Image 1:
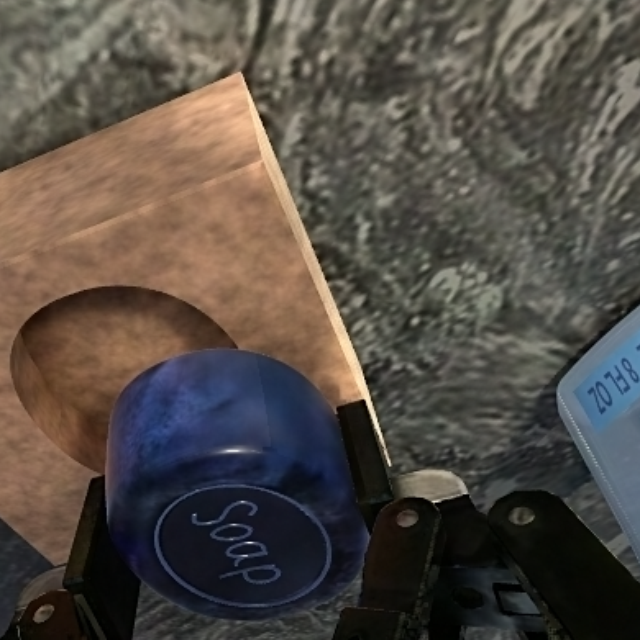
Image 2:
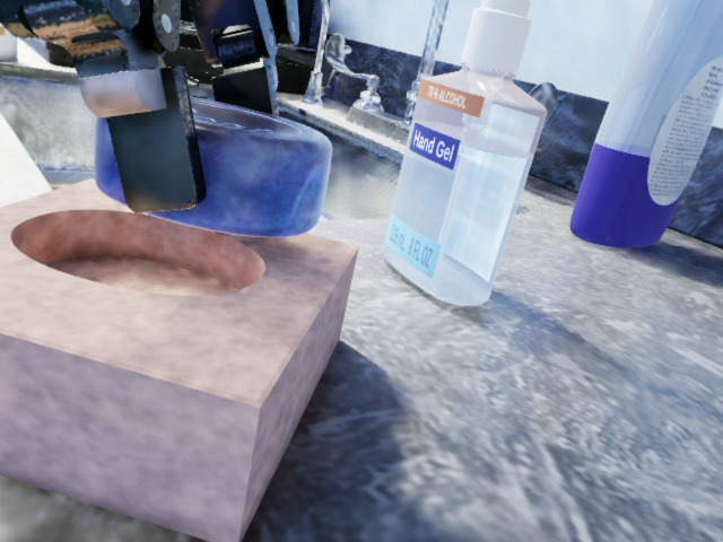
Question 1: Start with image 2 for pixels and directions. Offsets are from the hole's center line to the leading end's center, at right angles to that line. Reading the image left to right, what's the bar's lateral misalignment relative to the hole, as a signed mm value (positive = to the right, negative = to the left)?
+19.0 mm
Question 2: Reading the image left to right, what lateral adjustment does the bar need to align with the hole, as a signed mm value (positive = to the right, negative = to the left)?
-19.0 mm
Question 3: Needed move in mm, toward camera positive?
11.4 mm
